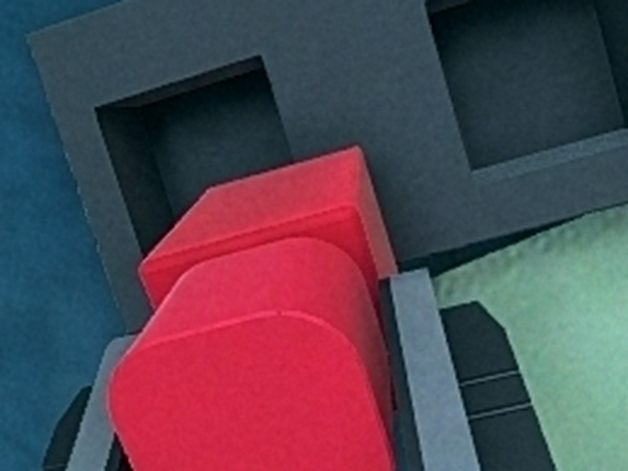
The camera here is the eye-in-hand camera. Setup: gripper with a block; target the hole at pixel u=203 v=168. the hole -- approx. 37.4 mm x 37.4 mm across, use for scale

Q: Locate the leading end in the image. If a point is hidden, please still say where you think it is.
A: (306, 240)
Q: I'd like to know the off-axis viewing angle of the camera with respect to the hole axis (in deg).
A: 20
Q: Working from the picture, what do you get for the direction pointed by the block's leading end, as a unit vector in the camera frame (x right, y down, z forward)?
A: [0.05, -0.26, 0.97]
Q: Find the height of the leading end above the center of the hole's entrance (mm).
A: 4.1
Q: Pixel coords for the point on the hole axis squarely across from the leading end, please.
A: (196, 171)
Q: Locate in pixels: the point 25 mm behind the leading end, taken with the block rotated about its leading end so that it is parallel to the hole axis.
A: (282, 277)
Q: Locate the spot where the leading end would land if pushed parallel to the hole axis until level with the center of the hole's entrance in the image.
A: (309, 236)
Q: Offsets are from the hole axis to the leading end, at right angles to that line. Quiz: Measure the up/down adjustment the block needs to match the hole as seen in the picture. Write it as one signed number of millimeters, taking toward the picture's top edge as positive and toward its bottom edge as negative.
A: +13.6 mm
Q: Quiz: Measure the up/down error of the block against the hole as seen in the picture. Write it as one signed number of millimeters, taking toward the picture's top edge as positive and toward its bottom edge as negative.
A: -13.6 mm
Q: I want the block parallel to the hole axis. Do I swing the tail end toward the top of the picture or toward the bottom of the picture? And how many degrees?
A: 8° up
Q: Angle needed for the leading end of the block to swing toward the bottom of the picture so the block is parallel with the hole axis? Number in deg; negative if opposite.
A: 8
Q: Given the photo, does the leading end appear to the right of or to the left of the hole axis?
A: right
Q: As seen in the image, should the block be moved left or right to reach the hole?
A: Left
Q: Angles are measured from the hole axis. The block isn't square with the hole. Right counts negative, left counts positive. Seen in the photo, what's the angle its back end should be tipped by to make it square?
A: 3°
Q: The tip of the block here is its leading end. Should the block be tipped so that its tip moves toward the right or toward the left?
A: Its tip should move toward the right.
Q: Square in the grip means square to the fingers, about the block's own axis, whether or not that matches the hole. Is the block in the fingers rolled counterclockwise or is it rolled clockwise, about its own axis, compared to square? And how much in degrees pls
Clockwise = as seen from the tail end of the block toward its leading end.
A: 1° counterclockwise
